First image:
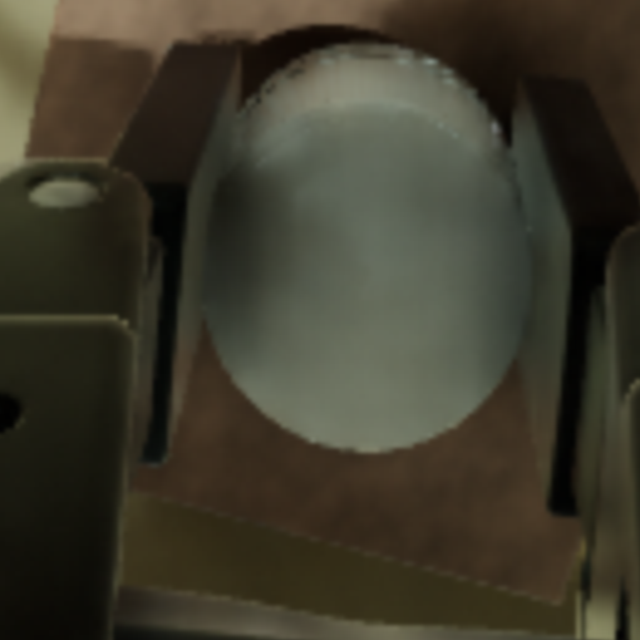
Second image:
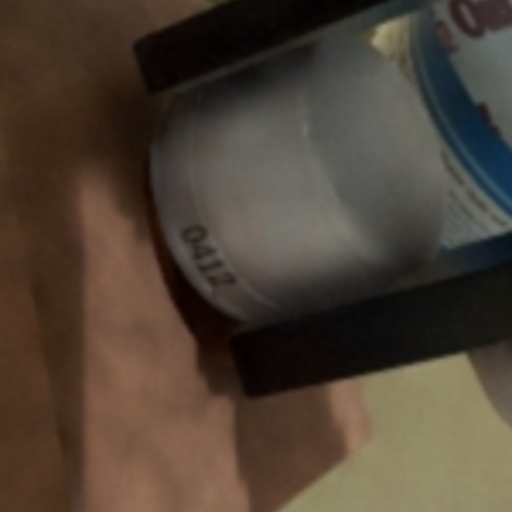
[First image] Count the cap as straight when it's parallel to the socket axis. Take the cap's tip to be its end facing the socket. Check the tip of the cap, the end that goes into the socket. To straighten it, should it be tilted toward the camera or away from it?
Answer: Toward the camera

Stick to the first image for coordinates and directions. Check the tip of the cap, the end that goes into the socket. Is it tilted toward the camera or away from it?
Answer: Away from it

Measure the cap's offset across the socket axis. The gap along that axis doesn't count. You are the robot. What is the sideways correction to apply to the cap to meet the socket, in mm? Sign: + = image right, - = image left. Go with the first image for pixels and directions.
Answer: -4 mm
